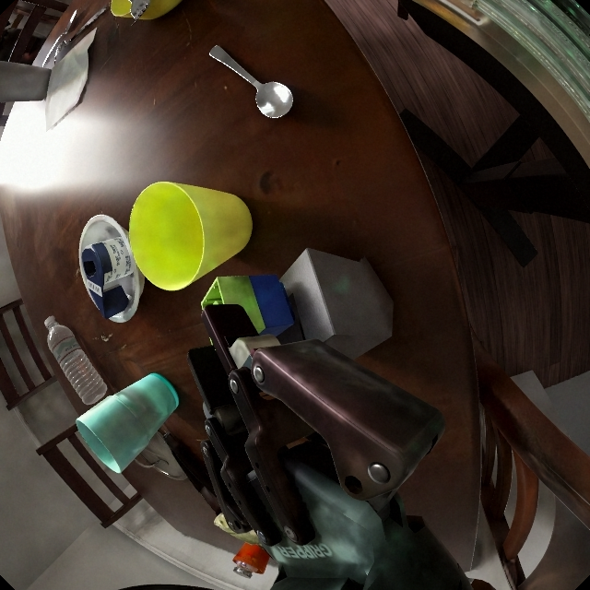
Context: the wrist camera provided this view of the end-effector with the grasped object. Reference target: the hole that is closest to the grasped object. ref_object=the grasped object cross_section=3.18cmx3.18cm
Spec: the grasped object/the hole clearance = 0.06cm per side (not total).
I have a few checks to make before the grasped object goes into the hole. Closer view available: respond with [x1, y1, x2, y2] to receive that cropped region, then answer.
[200, 200, 400, 400]
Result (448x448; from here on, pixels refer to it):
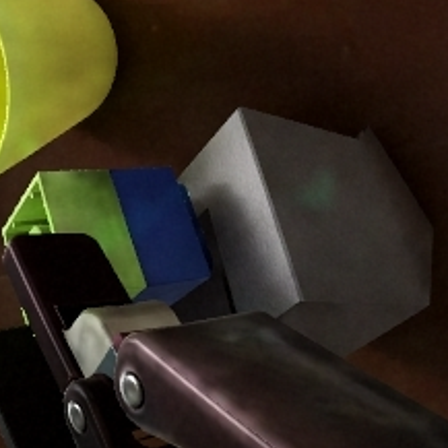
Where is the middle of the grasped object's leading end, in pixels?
(175, 243)
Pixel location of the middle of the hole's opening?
(190, 287)
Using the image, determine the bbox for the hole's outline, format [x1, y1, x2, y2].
[152, 206, 237, 364]
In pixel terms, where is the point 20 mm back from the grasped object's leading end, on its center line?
(113, 251)
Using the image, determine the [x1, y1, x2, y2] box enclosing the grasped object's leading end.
[140, 178, 217, 304]
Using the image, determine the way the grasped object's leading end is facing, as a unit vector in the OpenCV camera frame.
[0.78, -0.07, 0.62]
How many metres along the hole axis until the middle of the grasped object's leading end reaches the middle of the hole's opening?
0.0047 m
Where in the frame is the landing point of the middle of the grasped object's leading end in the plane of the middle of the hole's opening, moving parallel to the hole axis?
(189, 245)
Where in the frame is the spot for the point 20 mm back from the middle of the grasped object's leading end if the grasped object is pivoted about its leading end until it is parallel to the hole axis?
(111, 236)
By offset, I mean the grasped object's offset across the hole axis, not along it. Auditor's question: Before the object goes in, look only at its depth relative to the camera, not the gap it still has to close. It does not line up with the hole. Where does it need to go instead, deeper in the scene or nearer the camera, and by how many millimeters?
Nearer the camera, 2.1 mm
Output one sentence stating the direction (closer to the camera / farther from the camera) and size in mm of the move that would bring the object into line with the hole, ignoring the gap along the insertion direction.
Move it 2.1 mm closer to the camera.
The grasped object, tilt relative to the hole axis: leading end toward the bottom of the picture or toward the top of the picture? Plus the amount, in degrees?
Up, 11°
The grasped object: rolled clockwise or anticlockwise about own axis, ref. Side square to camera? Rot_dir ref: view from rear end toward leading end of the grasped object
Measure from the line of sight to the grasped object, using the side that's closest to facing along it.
Anticlockwise
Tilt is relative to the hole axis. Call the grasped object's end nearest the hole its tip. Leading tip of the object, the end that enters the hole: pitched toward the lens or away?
Away
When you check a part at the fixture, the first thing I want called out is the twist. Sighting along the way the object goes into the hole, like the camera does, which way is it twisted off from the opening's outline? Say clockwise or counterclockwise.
clockwise
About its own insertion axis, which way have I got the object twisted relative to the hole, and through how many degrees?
Clockwise, through 5 degrees.
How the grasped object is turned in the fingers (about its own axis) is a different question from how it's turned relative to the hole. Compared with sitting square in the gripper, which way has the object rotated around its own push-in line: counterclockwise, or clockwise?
It has rotated clockwise, by 19 degrees.
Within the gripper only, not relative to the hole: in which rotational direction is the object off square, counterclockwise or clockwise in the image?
Clockwise
